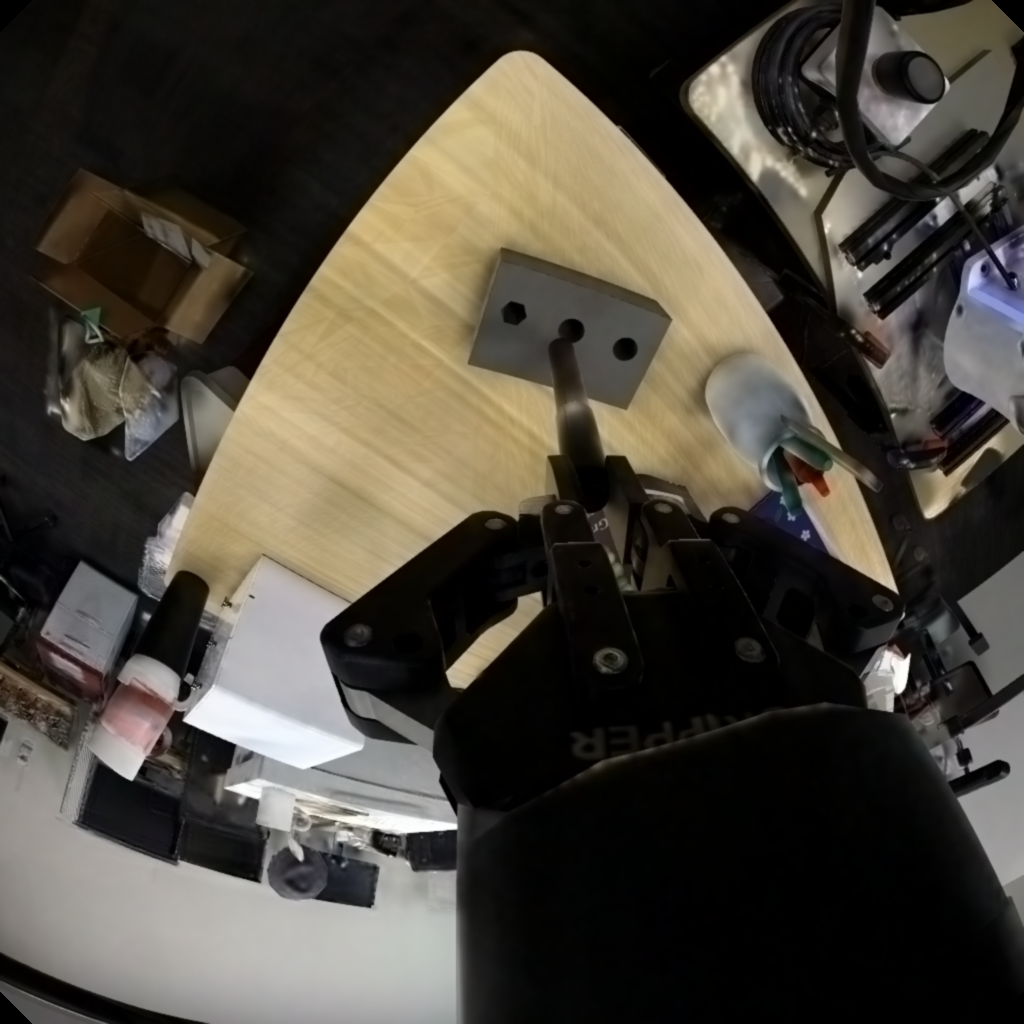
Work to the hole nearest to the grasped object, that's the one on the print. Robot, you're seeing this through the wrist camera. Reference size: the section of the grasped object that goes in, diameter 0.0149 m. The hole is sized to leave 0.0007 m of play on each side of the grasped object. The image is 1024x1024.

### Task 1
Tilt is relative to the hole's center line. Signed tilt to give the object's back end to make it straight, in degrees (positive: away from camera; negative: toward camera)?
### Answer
+2.4°
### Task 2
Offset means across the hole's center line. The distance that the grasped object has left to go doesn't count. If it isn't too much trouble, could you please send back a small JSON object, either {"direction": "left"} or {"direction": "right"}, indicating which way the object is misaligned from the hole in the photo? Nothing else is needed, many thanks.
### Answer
{"direction": "left"}
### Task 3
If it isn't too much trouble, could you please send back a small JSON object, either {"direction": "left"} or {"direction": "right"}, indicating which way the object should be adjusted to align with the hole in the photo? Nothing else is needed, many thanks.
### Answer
{"direction": "right"}
